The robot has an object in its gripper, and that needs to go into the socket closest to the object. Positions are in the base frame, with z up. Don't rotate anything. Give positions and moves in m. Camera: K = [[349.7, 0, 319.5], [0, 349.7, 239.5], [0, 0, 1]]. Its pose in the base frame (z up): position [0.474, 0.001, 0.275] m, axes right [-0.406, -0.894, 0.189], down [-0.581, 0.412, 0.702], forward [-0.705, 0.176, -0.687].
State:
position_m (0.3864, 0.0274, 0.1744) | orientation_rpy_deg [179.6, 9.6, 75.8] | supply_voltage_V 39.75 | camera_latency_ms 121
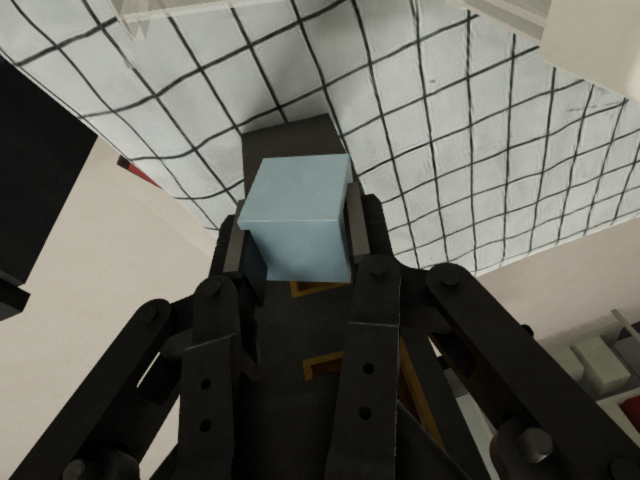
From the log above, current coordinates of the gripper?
(0.3864, 0.0274, 0.1744)
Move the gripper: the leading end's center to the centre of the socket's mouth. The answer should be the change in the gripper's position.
(-0.0296, 0.0025, -0.0197)
